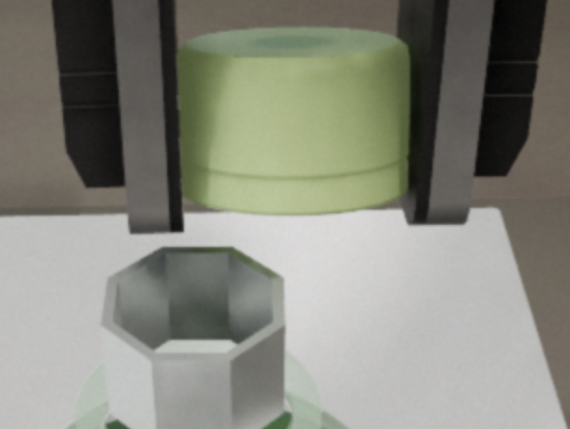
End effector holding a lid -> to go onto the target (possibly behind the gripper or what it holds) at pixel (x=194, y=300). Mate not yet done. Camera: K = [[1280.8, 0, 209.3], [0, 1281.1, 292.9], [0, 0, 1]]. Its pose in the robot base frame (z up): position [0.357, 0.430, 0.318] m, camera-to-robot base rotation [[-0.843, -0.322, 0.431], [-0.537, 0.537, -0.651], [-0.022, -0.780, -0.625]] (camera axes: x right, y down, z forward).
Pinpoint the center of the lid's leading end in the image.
x=292, y=184
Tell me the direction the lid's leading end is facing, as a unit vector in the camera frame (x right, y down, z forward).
[0.02, 0.94, 0.33]
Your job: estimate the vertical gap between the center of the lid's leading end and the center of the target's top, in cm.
0.8
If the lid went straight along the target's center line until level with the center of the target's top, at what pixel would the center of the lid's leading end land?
x=291, y=236
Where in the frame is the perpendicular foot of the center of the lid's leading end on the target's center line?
x=192, y=247
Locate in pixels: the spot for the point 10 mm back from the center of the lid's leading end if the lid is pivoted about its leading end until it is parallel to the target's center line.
x=294, y=116
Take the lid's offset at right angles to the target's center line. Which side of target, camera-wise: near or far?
Far.
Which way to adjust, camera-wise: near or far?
Near.
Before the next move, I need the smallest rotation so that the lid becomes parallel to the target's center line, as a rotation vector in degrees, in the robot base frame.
[-16, -11, 0]
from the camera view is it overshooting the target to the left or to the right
to the right
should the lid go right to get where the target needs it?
no
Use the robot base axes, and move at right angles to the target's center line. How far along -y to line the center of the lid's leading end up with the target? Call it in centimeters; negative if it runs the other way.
-1.8
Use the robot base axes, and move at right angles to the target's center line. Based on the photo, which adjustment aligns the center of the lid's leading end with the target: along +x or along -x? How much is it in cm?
0.4 cm +x
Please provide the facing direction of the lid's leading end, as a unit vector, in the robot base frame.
[-0.18, 0.28, -0.94]
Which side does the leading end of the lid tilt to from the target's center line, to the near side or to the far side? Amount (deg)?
19.4 degrees to the near side
